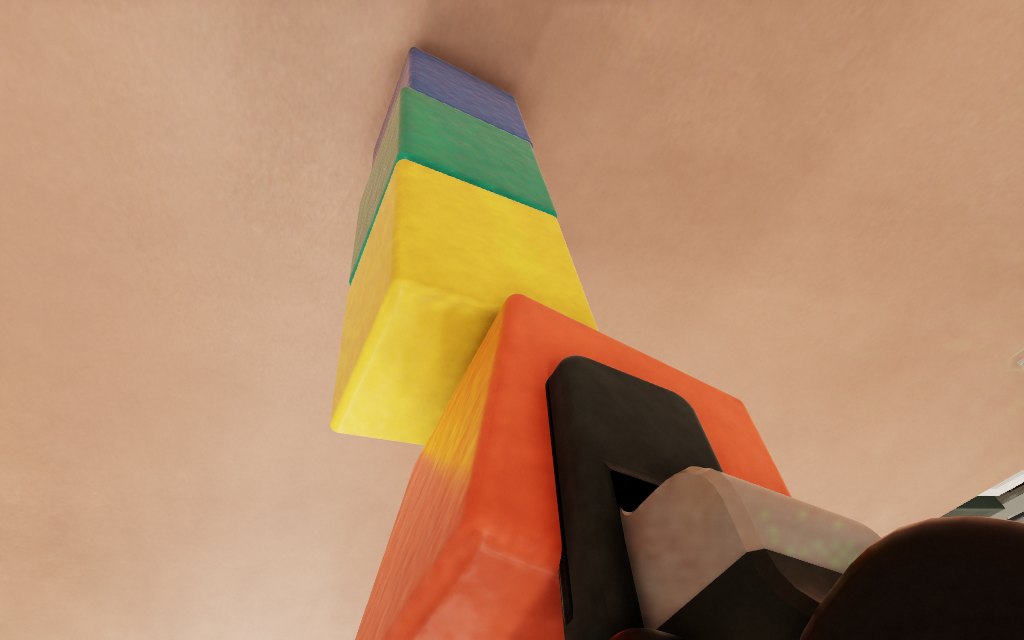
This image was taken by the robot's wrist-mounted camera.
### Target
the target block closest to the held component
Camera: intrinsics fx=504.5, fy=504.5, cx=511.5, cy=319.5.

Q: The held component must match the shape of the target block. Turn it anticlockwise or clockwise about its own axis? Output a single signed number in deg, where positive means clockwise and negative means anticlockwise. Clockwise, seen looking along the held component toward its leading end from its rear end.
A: 0
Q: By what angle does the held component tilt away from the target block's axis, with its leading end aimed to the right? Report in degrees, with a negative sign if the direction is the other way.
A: 11
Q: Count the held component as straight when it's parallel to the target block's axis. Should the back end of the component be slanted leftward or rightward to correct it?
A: It should be slanted rightward.
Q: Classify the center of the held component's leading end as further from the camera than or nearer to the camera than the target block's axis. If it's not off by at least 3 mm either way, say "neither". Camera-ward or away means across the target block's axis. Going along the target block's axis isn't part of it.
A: neither
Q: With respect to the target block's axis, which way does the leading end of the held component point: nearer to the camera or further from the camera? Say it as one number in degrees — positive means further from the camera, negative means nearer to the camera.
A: 17
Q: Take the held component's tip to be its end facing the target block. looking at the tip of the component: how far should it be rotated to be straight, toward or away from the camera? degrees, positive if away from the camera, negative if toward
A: -17°
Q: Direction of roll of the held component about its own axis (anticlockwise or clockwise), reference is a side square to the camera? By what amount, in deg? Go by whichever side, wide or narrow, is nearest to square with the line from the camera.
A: Clockwise, 31 deg
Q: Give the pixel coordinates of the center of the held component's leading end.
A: [567, 433]
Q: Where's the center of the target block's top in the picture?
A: [461, 390]
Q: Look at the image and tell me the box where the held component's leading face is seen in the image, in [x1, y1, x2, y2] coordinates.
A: [414, 285, 745, 543]
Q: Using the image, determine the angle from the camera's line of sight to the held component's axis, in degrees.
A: 41 deg
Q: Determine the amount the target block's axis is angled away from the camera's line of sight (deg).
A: 52 deg
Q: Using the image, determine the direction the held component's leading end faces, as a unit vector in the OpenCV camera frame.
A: [0.08, -0.48, 0.87]
